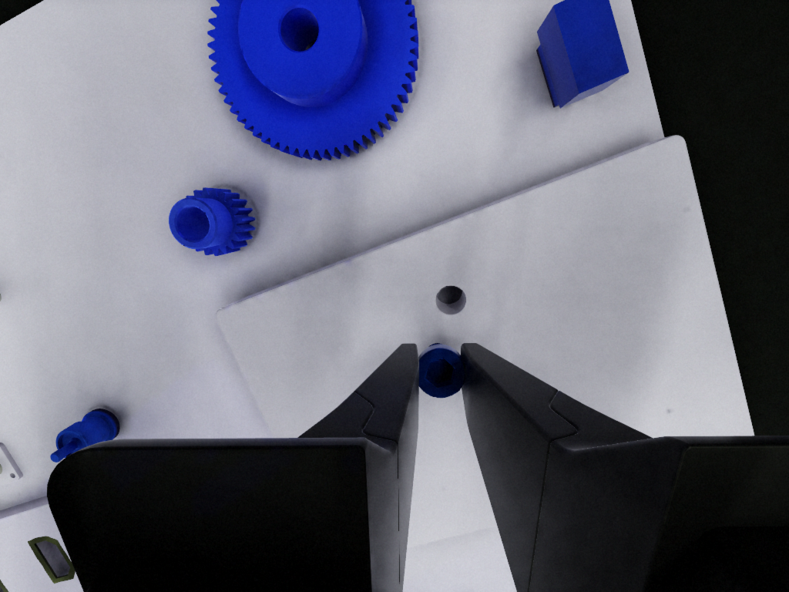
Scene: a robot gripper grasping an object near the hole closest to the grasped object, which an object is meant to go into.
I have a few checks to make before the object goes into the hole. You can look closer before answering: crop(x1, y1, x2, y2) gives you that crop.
crop(300, 270, 540, 510)
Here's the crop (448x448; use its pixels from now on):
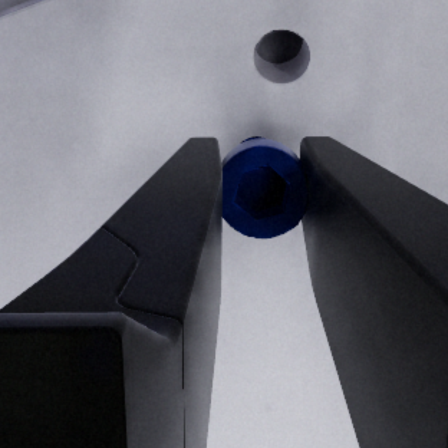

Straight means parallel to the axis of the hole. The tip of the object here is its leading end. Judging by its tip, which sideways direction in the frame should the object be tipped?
Right

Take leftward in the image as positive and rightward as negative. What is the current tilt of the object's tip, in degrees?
2°

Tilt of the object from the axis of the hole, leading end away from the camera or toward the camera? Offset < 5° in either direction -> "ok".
Away

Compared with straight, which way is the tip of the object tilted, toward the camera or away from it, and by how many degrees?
Away from the camera, 12°

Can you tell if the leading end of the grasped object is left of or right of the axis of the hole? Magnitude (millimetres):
Left, 6.1 mm

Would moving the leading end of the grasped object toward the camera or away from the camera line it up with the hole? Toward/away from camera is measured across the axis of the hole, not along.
Toward

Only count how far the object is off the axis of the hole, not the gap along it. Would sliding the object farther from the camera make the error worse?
Yes

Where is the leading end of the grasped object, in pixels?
[257, 159]

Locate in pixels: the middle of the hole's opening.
[281, 56]

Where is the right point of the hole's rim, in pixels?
[309, 53]

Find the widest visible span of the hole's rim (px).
55 px

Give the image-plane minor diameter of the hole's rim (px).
53 px

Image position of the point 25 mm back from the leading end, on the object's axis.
[262, 189]

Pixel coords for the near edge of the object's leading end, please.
[254, 135]

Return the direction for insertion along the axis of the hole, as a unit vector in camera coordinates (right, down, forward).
[0.09, -0.22, 0.97]

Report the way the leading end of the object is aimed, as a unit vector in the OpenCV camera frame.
[0.07, -0.01, 1.00]

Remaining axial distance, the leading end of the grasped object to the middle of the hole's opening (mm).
Can't tell exactly when looking along the axis: roughly 0 to 9 mm. A side view would settle it.

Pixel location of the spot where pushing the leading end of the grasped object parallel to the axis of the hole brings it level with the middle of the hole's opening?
[256, 156]
